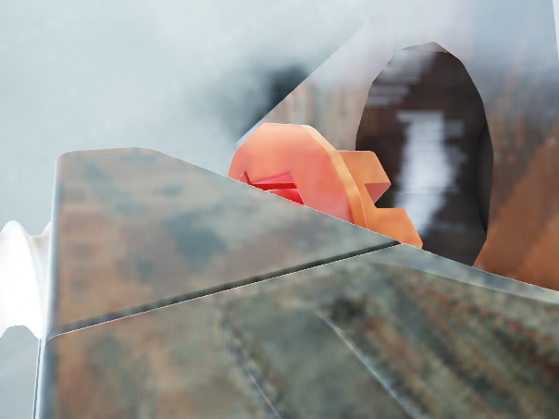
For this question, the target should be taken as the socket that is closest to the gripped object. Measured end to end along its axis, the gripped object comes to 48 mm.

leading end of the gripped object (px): (352, 246)
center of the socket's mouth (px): (407, 177)
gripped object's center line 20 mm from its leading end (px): (220, 260)
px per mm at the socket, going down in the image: 7.5
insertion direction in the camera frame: [0.95, -0.03, 0.32]
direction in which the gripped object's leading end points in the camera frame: [0.84, -0.03, 0.55]
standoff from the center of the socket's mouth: 6.0 mm
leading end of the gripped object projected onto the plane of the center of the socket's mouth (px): (391, 244)
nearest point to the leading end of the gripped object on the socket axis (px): (366, 177)

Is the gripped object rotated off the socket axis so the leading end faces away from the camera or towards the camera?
away

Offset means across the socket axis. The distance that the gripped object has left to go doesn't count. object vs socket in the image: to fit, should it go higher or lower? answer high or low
high

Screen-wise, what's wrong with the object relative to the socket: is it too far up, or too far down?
It's too far down on the screen.

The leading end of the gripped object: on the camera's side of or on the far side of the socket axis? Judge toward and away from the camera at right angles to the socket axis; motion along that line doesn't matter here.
far side
